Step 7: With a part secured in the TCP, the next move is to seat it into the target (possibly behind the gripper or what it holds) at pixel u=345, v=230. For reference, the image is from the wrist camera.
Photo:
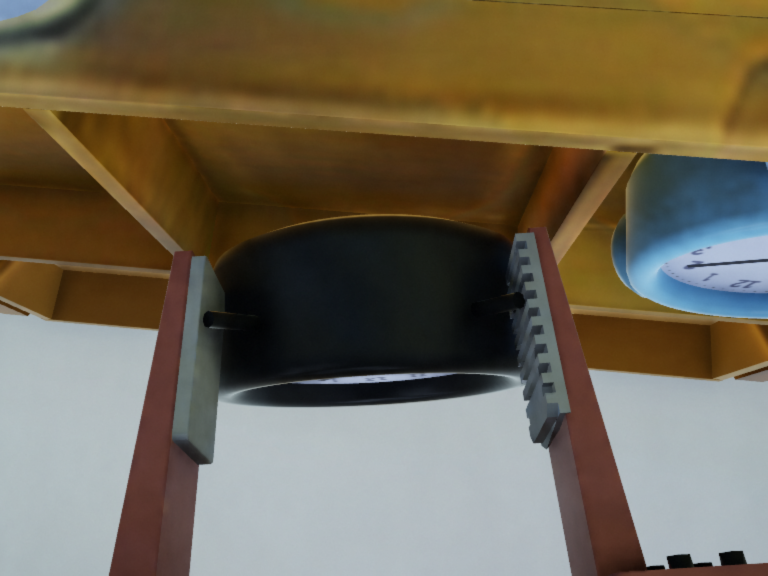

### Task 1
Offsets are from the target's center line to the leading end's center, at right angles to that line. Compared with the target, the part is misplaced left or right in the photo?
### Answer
Right
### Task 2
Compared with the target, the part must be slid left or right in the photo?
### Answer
Left
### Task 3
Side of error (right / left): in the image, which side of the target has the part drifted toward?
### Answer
Right
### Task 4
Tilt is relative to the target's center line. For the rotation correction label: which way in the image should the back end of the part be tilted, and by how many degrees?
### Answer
Left, 9.0°
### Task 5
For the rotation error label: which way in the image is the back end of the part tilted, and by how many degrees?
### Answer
Right, 9.0°
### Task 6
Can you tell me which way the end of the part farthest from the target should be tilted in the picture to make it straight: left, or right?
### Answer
Left
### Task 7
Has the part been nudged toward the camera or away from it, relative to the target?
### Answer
Toward it
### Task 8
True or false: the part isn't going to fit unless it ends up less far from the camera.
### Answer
False
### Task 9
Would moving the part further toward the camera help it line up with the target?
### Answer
No
